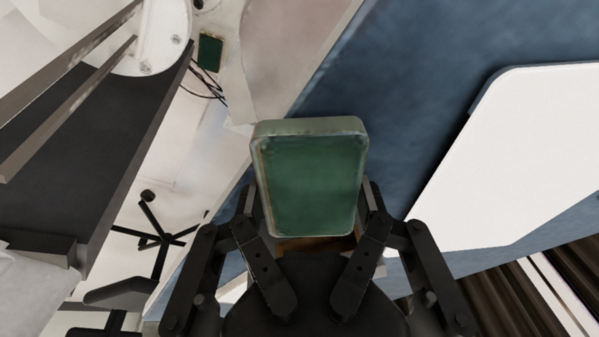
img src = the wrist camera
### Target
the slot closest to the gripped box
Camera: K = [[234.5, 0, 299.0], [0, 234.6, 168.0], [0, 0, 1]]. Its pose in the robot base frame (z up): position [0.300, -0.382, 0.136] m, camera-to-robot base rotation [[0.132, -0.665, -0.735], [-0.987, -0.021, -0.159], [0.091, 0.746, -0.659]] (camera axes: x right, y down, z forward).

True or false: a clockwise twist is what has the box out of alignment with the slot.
True

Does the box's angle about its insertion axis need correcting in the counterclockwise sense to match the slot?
Yes.

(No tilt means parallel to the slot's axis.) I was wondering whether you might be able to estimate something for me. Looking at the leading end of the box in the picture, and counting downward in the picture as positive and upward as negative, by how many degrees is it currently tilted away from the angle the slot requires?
+8.7°

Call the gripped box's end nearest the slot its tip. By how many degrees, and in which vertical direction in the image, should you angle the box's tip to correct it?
8.7° up

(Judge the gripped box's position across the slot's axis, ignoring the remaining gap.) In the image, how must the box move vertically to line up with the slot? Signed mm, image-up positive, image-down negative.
-9.8 mm

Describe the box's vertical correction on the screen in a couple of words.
Move it down

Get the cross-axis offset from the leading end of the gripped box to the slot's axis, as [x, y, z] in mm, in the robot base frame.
[-0.2, 0.4, 9.8]

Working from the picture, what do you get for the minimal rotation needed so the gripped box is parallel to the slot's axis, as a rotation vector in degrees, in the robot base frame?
[3, -7, 16]

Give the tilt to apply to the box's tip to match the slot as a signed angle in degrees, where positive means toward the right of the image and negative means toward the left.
+14.8°

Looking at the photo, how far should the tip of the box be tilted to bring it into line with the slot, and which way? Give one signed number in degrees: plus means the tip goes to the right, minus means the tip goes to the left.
14.8°

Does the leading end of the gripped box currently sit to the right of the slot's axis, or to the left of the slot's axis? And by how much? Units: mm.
0.5 mm left

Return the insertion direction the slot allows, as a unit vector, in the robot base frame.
[-0.90, -0.43, 0.00]

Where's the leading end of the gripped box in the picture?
[310, 227]

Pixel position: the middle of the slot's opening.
[316, 245]

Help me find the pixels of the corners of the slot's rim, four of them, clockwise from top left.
[278, 243], [352, 226], [358, 248], [279, 265]

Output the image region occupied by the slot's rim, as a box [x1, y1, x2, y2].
[278, 226, 358, 265]

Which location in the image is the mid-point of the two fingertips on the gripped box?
[308, 182]

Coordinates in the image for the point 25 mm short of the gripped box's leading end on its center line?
[309, 210]

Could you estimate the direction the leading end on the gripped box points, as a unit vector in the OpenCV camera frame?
[0.04, 0.75, 0.66]

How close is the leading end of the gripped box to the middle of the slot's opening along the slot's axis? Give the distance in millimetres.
19.2 mm

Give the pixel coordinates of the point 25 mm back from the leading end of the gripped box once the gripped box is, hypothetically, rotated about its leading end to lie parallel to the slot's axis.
[302, 215]

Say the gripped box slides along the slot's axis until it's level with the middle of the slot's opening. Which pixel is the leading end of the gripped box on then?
[315, 236]
